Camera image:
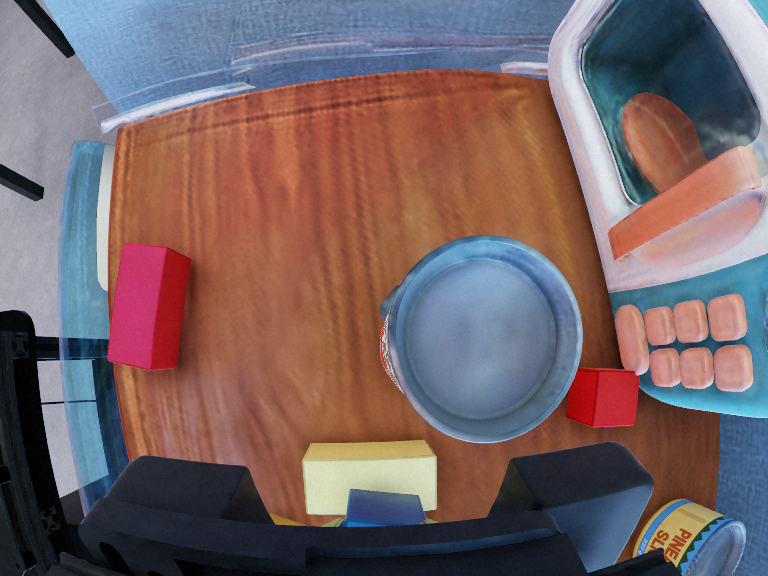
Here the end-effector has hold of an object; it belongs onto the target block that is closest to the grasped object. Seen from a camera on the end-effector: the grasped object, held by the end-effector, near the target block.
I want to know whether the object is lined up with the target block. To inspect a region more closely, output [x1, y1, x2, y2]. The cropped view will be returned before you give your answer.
[280, 296, 560, 576]
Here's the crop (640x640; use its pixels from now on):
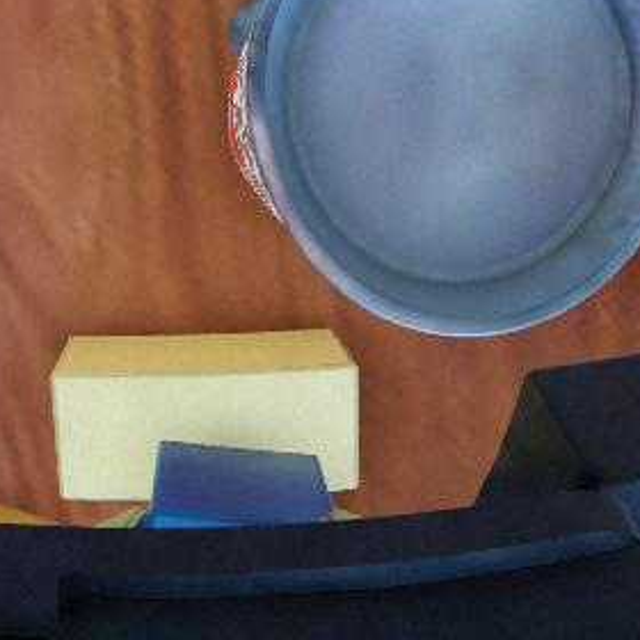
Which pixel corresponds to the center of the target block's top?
(207, 437)
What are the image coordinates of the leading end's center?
(229, 515)
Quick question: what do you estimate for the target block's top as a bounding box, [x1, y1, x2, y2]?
[49, 362, 359, 500]
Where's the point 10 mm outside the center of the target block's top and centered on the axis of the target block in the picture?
(207, 456)
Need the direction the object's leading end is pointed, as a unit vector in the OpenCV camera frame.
[-0.03, 0.09, 1.00]
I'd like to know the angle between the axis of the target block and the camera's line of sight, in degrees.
22
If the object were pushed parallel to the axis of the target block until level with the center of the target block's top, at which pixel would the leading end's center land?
(226, 484)
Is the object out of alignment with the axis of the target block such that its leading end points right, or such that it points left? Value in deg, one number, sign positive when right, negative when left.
1
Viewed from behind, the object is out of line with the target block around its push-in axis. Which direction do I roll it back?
Counterclockwise
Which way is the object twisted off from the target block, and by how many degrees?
Clockwise, 9°
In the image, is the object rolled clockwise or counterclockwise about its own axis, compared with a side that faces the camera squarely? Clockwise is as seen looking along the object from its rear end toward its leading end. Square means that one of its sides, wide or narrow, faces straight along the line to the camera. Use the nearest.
clockwise
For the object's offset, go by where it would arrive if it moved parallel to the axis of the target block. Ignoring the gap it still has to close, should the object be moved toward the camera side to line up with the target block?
Yes
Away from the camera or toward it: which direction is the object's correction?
Toward the camera.
